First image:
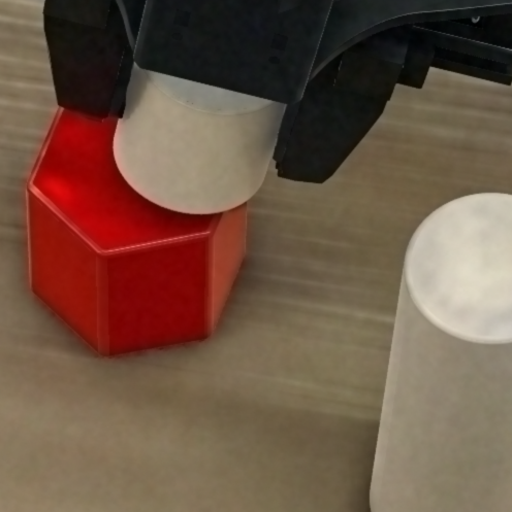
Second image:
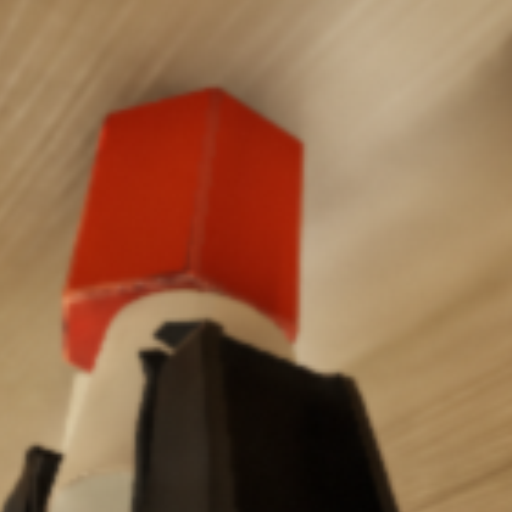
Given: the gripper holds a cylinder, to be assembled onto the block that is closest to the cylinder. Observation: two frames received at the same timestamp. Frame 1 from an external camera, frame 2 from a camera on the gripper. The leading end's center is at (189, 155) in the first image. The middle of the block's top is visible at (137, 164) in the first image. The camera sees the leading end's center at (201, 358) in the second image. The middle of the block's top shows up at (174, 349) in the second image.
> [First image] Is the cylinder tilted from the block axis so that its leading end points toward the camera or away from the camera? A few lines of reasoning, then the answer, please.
Leading end at (189, 155)
10 mm back along its center line: (199, 120)
If it were straight, that would be at (189, 126)
The difference has a component of 6.5 px away from the camera
At about 4.53 px/mm, that's 6.5 / 4.53 = 1.4 mm
Its back end leans asin(1.4 / 10) = 8° that way, so its leading end points toward the camera
So: toward
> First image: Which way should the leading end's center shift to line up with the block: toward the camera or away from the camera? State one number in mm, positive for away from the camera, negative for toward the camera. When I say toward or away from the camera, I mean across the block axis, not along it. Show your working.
The first image: leading end at (189, 155), block at (137, 164)
The second image: leading end at (201, 358), block at (174, 349)
Let g be the gap along the axis, d the offset away from the first image's camera, and s the offset to the right in the first image
s ≈ 9.9 mm
In the first image it looks 1.4 mm out along the axis: 0.53 g + 0.85 d - 0.01 s = 1.4
In the second image it looks 0.8 mm out along the axis: 0.88 g - 0.11 d - 0.46 s = 0.8
Solving: g = 5.8 mm, d = -1.9 mm
So: 1.9
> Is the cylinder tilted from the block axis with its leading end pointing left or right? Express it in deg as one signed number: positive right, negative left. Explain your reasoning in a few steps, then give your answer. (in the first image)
Leading end at (189, 155)
10 mm back along its center line: (199, 120)
If it were straight, that would be at (189, 126)
The difference has a component of 9.2 px right
At about 5.41 px/mm, that's 9.2 / 5.41 = 1.7 mm
Its back end leans asin(1.7 / 10) = 10° that way, so its leading end points left
So: -10
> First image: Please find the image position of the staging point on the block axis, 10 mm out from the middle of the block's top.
(136, 135)
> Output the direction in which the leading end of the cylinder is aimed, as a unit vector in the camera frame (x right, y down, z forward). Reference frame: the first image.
[-0.10, 0.59, 0.80]
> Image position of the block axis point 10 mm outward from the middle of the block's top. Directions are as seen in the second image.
(166, 408)
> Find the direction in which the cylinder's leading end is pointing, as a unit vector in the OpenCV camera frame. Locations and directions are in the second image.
[0.18, -0.54, 0.82]
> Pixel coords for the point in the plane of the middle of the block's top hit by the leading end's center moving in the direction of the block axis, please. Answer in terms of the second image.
(204, 323)
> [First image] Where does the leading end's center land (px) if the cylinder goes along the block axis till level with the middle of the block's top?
(189, 171)
